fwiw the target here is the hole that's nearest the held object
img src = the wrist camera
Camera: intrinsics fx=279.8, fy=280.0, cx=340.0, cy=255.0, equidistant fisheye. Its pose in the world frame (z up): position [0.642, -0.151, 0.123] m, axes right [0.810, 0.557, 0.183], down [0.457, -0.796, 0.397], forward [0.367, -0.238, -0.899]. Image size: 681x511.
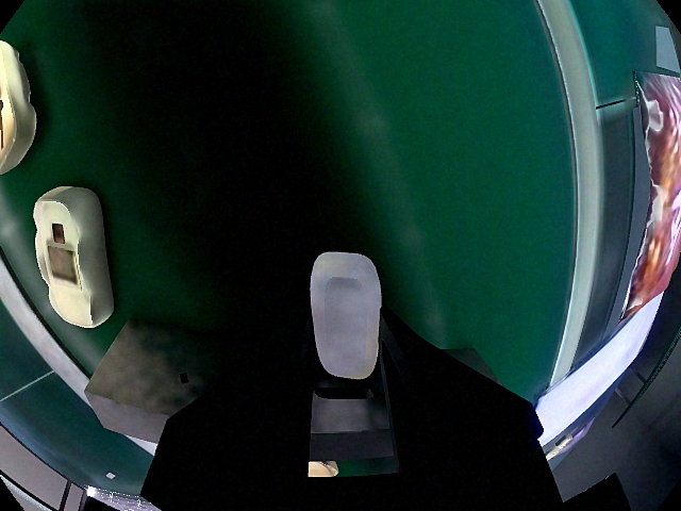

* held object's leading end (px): [347, 375]
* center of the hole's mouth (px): [344, 393]
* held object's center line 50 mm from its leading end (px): [345, 299]
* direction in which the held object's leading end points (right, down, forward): [0.03, 0.87, 0.49]
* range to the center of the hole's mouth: 14.8 cm
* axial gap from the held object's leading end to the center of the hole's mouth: 8 mm
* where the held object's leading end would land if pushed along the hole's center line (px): [343, 385]
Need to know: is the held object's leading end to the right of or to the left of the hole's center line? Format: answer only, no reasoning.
left
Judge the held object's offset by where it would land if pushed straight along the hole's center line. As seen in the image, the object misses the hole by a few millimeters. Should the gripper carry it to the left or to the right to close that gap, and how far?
To the right, 2 mm
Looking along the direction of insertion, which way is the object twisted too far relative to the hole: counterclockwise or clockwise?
clockwise
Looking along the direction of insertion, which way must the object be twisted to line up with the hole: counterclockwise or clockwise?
counterclockwise
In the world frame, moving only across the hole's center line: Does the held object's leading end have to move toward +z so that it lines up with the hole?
yes
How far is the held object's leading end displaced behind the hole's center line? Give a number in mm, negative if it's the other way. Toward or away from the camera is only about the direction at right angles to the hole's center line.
6
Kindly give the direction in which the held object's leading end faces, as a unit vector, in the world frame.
[0.60, -0.80, -0.09]
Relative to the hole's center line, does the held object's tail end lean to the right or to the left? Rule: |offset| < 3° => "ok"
left
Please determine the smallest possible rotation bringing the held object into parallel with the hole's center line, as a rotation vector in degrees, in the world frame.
[-5, -2, -16]
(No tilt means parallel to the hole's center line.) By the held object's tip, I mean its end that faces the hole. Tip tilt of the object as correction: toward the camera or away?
As correction, the tip should be tilted 12° toward the camera.
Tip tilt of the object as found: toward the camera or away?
As found, the tip is tilted 12° away from the camera.
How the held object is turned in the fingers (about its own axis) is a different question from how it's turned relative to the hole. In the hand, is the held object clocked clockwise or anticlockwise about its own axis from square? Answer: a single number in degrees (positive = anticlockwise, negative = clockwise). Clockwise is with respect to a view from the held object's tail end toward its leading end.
-13
